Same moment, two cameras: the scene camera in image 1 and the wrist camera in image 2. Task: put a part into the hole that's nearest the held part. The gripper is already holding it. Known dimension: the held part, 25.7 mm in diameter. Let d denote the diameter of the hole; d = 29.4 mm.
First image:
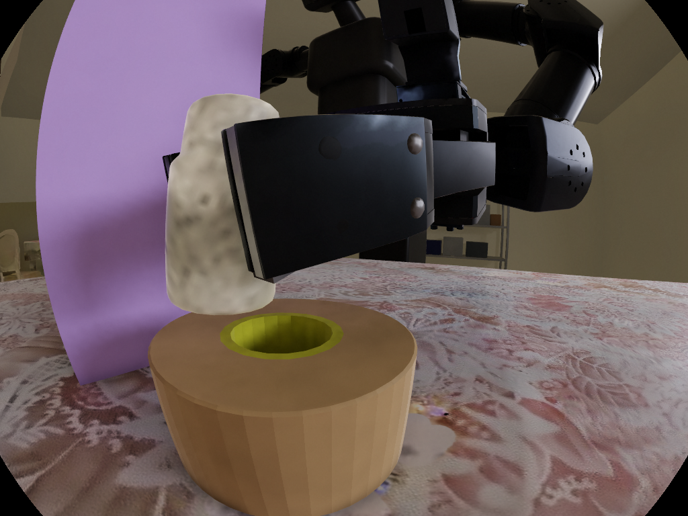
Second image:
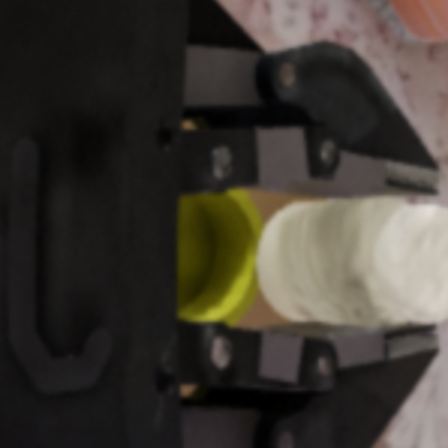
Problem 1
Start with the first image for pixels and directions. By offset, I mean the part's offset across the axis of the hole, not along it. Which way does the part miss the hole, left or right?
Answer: left
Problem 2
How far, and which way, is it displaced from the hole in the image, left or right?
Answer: 15.3 mm left
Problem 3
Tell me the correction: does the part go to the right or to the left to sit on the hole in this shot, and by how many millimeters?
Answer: To the right, 15.3 millimeters
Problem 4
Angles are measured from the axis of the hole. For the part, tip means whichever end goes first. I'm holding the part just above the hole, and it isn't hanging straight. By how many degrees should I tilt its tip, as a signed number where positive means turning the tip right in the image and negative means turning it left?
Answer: 3°
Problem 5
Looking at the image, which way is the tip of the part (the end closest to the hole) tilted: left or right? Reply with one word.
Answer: left
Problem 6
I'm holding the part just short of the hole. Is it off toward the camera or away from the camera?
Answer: It's off toward the camera.
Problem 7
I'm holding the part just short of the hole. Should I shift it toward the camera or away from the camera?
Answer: I should shift it away from the camera.
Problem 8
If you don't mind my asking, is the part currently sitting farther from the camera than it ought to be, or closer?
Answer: closer
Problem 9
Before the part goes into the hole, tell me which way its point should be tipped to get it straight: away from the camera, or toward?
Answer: Toward
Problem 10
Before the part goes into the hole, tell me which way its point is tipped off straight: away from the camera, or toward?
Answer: Away
